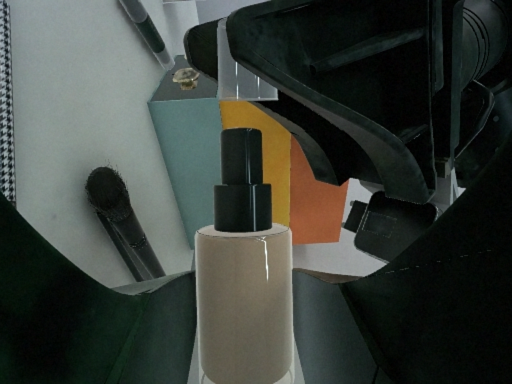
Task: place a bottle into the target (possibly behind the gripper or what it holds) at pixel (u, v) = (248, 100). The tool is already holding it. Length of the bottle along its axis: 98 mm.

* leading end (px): (240, 130)
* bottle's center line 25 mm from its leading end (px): (242, 195)
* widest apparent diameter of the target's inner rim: 57 px
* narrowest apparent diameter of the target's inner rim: 1 px
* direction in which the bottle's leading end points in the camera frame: [-0.02, -1.00, -0.04]
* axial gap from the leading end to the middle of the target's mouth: 11.0 mm
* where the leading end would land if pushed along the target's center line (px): (240, 100)
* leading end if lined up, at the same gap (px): (248, 130)
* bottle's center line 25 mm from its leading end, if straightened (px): (242, 193)
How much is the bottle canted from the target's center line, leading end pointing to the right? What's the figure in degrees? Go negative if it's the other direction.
0
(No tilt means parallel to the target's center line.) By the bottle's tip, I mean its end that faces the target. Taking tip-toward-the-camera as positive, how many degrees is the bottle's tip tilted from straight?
-14 degrees
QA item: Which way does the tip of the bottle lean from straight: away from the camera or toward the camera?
The tip leans 14° away from the camera.
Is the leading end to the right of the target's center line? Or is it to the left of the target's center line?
left
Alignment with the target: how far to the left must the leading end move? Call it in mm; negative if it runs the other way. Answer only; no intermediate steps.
-3.1
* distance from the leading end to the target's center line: 3.1 mm
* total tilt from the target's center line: 14°
